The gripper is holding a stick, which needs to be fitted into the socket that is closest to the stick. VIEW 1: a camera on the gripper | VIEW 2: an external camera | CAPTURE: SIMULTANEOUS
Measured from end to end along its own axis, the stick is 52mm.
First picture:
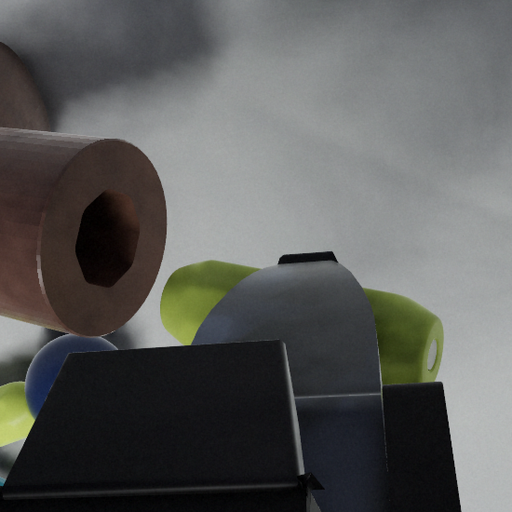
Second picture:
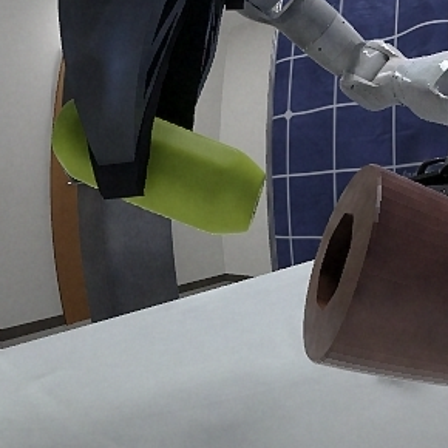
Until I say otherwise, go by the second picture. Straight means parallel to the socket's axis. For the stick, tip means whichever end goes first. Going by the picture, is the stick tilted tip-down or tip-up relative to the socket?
tip-up
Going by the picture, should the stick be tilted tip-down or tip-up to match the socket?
tip-down
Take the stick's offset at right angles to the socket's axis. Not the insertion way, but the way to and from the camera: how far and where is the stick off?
8.1 mm too far from the camera
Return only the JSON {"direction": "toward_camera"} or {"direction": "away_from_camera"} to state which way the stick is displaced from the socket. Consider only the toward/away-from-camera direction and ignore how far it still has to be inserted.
{"direction": "away_from_camera"}
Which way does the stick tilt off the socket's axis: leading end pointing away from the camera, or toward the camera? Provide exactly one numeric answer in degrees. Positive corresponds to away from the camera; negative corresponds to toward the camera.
-3
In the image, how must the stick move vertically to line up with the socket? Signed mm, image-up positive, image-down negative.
-5.5 mm
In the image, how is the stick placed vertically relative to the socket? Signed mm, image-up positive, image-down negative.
+5.5 mm
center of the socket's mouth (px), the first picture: (109, 238)
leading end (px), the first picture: (176, 299)
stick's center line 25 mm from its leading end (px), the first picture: (289, 324)
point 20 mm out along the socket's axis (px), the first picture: (186, 252)
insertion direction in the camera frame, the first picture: [-0.81, -0.11, 0.58]
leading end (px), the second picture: (257, 203)
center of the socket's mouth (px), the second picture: (333, 259)
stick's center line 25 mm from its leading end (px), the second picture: (156, 165)
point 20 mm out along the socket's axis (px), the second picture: (241, 226)
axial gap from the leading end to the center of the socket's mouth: 1.86 cm
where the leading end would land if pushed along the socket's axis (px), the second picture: (333, 232)
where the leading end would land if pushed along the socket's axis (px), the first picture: (105, 284)
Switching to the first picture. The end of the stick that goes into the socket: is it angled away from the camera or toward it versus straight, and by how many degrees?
Toward the camera, 4°
